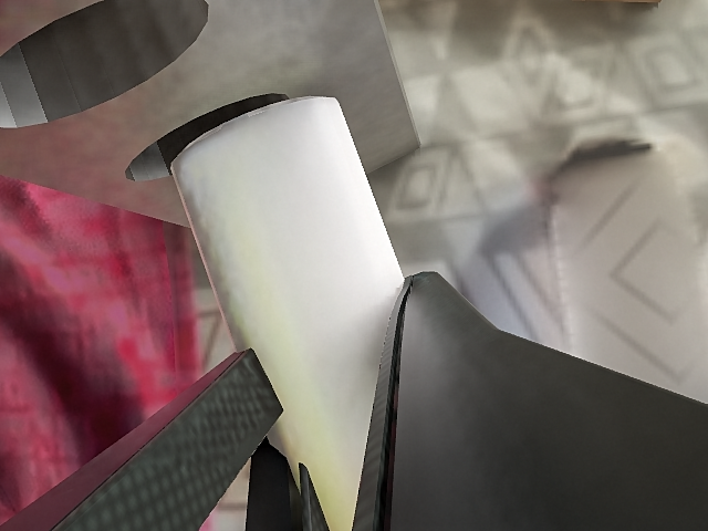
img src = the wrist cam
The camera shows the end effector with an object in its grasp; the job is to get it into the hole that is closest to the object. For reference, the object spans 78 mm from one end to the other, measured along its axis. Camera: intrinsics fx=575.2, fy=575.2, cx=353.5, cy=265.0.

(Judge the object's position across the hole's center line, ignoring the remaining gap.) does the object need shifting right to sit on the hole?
no
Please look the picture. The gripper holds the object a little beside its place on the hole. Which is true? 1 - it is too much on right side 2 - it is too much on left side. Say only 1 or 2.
1
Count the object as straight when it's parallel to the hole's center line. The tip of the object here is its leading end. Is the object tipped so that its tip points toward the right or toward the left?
Its tip points toward the right.
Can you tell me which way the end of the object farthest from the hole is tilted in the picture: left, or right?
Left
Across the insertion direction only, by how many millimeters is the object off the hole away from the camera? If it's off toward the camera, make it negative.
-3.9 mm
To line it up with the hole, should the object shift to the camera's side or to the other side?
the other side
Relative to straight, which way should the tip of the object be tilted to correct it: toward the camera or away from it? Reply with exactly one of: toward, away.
away
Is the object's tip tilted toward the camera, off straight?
Yes.
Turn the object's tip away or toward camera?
away
